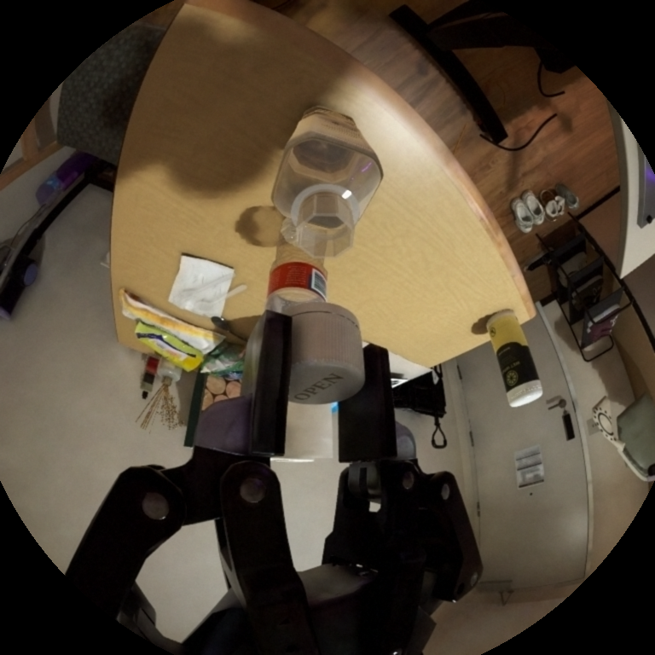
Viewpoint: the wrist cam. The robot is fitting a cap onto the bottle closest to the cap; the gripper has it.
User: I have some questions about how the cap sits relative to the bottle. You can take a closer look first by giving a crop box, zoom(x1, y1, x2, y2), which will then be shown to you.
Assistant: zoom(110, 110, 430, 430)
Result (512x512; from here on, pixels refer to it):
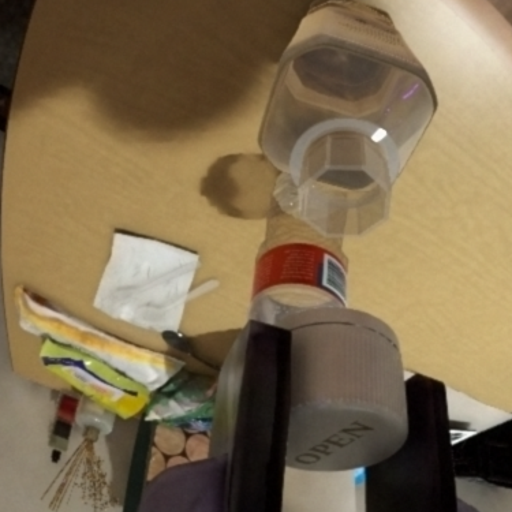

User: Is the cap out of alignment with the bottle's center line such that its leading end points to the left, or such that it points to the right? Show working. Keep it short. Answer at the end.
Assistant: Leading end at (328, 356)
20 mm back along its center line: (331, 439)
If it were straight, that would be at (327, 443)
The difference has a component of 4.8 px to the right
At about 5.21 px/mm, that's 4.8 / 5.21 = 0.9 mm
Its tail end leans asin(0.9 / 20) = 3° that way, so its leading end points to the left
Final answer: Left

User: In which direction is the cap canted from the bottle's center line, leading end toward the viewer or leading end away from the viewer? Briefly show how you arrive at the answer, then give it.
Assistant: If it were straight, the cap would be seen about 58° from end-on
It's seen about 52° from end-on
Its tail end leans 58 - 52 = 6° toward the viewer, so its leading end points away from the viewer
Final answer: Away

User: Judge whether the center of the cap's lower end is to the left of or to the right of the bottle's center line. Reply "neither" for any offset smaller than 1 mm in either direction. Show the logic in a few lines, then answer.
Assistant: Leading end at (328, 356), bottle at (345, 204)
Gap along the axis ≈ 40.4 mm
Pushed straight on, it lands at (331, 234)
Its miss has a component of 12.5 px to the left
Scale that way ≈ 3.68 px/mm
Offset = 12.5 / 3.68 = 3.4 mm
Final answer: Left

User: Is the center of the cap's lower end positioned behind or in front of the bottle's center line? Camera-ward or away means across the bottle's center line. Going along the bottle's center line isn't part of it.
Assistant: Behind

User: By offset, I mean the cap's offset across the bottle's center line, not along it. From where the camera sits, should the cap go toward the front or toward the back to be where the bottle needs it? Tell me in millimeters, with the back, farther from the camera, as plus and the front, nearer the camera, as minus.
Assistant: -10.8 mm
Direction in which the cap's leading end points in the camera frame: [-0.06, -0.78, 0.63]
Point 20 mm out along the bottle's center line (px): (345, 255)
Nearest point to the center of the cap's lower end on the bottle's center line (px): (345, 327)
